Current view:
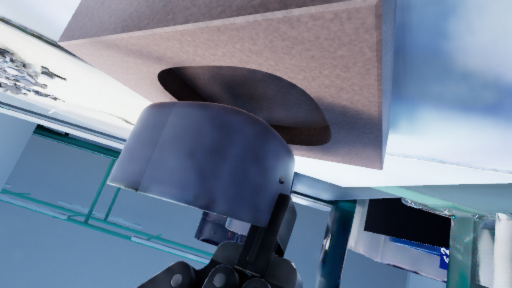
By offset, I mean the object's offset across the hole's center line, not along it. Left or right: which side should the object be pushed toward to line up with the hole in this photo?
right
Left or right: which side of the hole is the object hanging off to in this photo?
left
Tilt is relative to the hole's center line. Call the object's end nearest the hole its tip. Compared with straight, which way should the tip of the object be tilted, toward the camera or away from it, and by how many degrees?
Toward the camera, 4°
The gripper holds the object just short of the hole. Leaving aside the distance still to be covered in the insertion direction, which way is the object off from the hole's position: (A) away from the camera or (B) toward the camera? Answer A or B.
A
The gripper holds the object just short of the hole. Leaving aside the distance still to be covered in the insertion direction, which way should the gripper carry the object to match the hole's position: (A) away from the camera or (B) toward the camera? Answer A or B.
B
